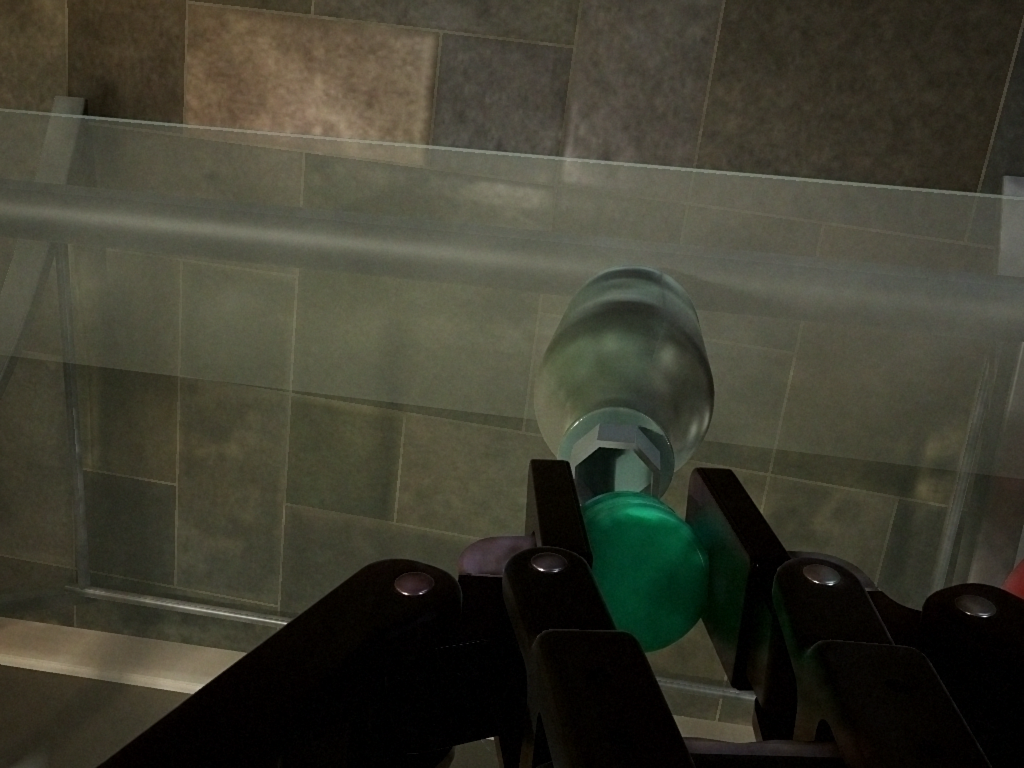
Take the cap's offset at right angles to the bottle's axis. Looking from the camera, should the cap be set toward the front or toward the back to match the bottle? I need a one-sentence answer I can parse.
It should be set toward the front.

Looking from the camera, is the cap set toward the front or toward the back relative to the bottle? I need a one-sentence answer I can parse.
It is set toward the back.

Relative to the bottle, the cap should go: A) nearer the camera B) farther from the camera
A

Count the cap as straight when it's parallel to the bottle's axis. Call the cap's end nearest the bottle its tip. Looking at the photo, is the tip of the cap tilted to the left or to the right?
To the left.

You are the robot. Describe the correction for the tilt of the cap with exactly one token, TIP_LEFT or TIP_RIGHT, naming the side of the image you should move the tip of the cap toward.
TIP_RIGHT

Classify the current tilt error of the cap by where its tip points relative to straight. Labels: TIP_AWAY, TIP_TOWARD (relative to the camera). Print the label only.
TIP_AWAY

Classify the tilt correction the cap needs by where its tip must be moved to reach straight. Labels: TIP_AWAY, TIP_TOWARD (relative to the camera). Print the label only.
TIP_TOWARD

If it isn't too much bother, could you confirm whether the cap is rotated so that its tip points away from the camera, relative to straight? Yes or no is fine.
Yes

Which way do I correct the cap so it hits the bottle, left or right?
left

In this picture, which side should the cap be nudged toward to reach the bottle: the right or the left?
It should be nudged toward the left.

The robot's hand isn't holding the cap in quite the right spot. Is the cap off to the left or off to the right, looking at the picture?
It's off to the right.
